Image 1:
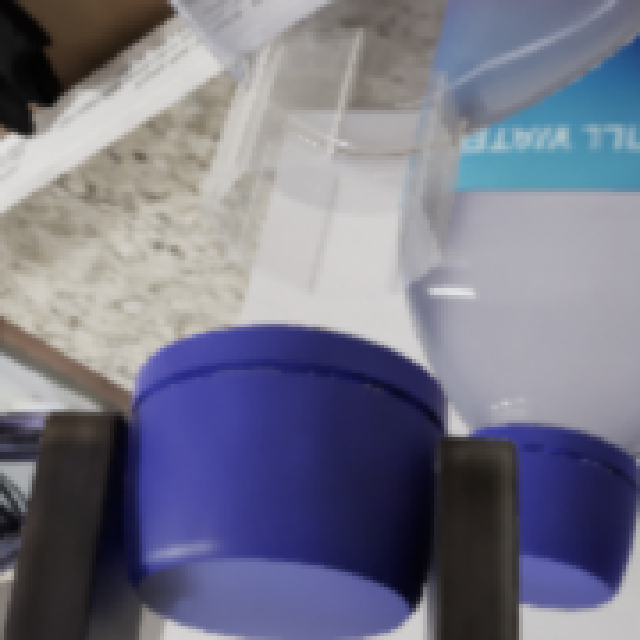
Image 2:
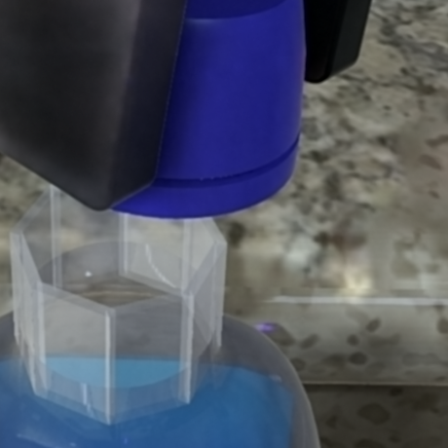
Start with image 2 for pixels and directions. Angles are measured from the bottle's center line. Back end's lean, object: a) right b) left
a
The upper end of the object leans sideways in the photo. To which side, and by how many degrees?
Right, 5°
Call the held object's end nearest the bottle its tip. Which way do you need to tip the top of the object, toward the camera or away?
toward
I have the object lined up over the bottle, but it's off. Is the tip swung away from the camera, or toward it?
Toward the camera.
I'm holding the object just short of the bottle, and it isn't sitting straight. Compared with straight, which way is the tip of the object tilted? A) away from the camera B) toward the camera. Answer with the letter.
B
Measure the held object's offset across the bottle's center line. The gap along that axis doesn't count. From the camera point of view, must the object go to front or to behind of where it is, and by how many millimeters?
To behind, 3.3 mm
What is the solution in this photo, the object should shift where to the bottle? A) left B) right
A
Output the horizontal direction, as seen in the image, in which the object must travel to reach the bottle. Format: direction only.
left
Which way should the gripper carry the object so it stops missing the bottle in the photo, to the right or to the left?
It should carry it to the left.
